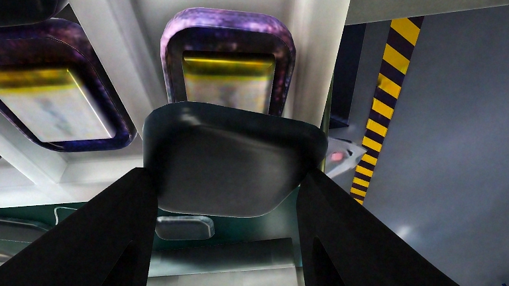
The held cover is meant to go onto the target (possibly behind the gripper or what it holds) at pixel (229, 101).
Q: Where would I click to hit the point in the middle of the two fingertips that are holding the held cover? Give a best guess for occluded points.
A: (228, 185)

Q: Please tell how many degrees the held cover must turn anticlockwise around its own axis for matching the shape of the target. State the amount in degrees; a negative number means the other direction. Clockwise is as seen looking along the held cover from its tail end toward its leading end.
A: 14

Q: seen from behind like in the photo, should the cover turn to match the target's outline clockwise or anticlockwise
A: anticlockwise

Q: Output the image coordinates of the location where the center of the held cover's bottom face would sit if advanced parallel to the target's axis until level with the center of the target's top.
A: (228, 101)

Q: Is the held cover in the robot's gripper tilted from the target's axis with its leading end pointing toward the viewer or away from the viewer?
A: toward

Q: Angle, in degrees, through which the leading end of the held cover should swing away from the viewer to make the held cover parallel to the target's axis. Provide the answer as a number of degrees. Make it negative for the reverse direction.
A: 6

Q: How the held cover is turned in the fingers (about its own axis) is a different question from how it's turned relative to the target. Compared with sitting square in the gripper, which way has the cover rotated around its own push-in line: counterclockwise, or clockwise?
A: It has rotated clockwise, by 14 degrees.

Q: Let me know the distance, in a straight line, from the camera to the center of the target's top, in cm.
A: 8.4 cm

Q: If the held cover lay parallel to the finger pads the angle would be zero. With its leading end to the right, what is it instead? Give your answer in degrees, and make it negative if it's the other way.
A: 0

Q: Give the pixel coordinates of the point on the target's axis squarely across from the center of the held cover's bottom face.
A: (226, 172)

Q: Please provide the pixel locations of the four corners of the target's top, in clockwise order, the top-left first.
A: (179, 57), (277, 61), (266, 133), (191, 132)

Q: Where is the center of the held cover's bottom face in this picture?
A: (226, 172)

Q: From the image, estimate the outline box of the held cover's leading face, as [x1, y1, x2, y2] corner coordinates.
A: [141, 89, 347, 211]

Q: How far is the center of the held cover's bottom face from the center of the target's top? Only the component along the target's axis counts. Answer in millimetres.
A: 27.7 mm

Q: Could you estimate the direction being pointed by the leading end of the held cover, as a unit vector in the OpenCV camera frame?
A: [-0.04, -0.81, 0.58]

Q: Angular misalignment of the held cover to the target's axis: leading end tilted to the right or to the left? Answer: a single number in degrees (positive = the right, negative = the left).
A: 0
